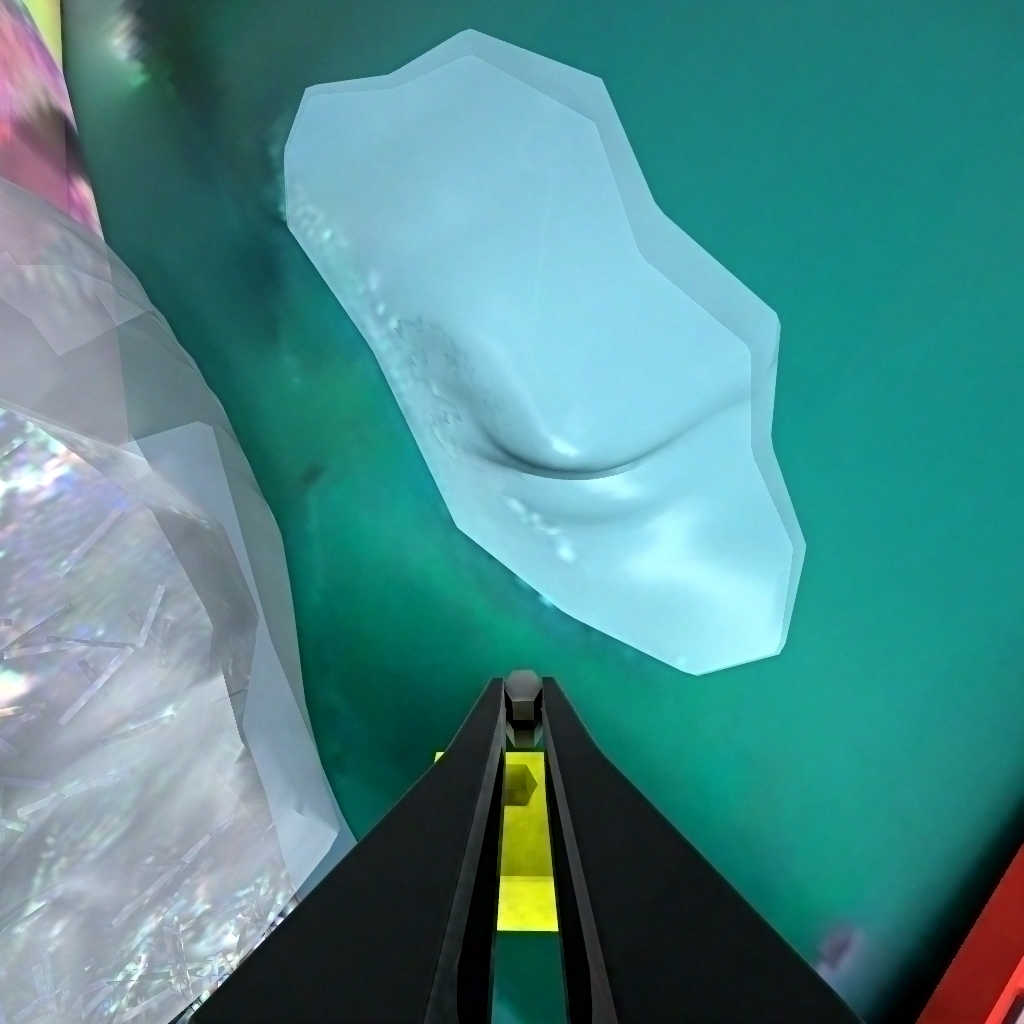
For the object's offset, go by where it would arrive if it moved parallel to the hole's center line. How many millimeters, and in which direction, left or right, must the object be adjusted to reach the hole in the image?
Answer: 3 mm, left
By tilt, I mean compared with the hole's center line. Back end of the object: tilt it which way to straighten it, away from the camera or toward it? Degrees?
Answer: Away from the camera, 5°
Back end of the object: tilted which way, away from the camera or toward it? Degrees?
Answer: Toward the camera, 5°
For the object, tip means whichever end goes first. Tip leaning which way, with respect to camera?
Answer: Away from the camera.
